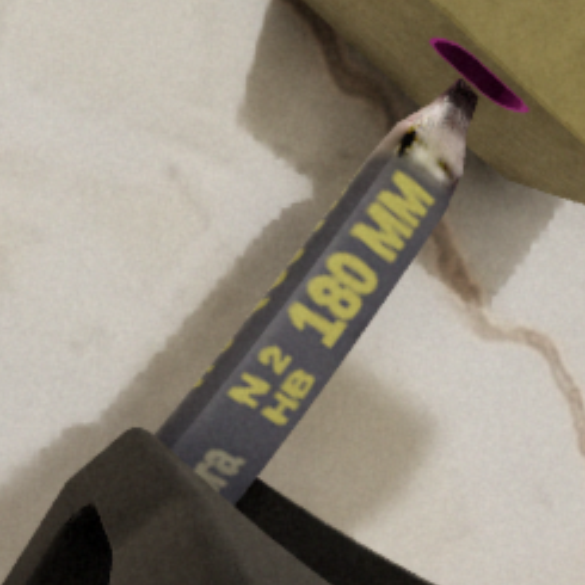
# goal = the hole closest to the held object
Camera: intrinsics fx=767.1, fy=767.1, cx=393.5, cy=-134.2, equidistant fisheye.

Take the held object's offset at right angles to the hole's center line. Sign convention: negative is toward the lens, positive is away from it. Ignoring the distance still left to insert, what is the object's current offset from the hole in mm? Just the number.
4.0
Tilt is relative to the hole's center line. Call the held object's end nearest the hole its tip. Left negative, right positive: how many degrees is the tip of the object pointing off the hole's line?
-3°
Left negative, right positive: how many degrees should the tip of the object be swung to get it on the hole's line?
3°
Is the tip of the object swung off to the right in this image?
No.
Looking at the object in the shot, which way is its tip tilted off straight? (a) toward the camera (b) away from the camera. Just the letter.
b
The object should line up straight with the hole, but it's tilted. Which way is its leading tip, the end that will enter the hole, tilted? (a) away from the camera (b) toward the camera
a
